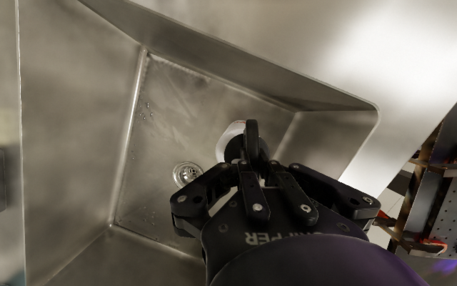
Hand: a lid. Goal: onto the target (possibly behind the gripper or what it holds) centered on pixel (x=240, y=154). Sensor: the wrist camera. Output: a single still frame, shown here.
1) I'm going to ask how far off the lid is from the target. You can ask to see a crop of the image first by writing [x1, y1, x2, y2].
[180, 110, 300, 230]
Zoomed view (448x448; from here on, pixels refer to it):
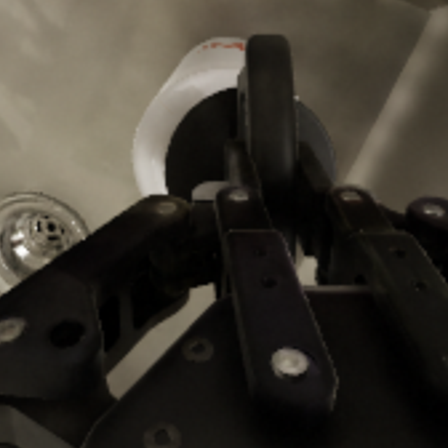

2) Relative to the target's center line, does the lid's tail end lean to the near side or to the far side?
Near side

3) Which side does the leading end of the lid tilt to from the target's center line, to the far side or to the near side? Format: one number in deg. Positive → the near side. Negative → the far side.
-17

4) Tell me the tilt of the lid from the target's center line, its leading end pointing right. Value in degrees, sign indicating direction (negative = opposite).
-7

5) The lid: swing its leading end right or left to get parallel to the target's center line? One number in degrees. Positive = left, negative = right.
-7

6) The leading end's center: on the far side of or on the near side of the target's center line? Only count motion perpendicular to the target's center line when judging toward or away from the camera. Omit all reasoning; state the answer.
Near side

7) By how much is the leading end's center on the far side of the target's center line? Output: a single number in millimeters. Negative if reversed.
-4.8

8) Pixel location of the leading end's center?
[243, 168]

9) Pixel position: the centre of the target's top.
[224, 164]

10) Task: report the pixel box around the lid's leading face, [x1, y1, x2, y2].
[163, 89, 322, 248]

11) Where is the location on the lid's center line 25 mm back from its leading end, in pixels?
[252, 171]

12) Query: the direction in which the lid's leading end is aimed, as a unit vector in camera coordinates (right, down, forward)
[-0.02, 0.05, 1.00]

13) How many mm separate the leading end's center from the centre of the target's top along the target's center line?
Unclear at this size: roughly 10 to 35 mm. A closer look would help.

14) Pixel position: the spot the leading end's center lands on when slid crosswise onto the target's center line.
[224, 179]

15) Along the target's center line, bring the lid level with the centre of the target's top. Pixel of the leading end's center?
[242, 154]

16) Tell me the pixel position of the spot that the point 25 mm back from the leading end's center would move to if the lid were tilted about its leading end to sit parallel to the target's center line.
[245, 189]
